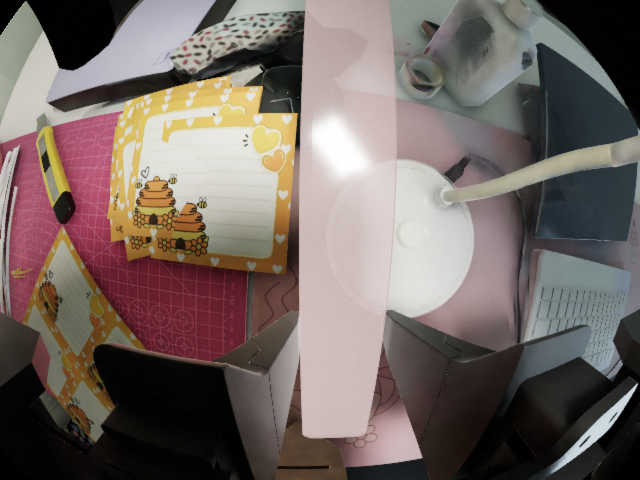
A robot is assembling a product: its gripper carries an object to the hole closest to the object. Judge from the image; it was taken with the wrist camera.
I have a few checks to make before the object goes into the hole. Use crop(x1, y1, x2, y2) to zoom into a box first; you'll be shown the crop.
crop(200, 190, 490, 480)
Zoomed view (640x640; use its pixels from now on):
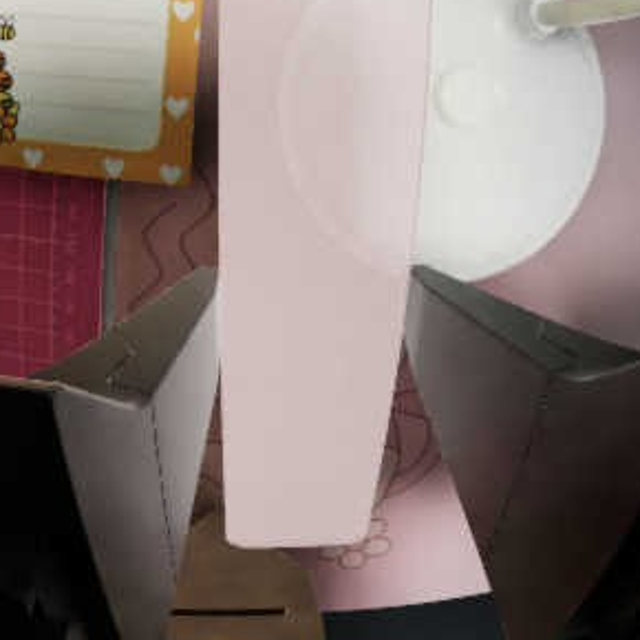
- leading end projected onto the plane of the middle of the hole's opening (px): (292, 607)
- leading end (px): (296, 543)
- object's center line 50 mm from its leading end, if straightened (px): (302, 377)
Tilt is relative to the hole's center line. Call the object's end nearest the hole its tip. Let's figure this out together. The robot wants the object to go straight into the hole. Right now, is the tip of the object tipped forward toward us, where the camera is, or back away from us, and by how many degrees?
Back away from us, 12 degrees.
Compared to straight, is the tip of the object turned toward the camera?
No
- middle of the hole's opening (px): (219, 613)
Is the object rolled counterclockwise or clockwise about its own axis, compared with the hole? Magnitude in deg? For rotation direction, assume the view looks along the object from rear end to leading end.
clockwise, 2 degrees
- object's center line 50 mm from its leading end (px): (307, 403)
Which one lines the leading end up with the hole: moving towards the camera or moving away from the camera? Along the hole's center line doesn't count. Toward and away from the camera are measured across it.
towards
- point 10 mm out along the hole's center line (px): (218, 590)
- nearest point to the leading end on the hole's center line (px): (216, 549)
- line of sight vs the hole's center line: 41 degrees
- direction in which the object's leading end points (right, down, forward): [-0.02, 0.98, 0.19]
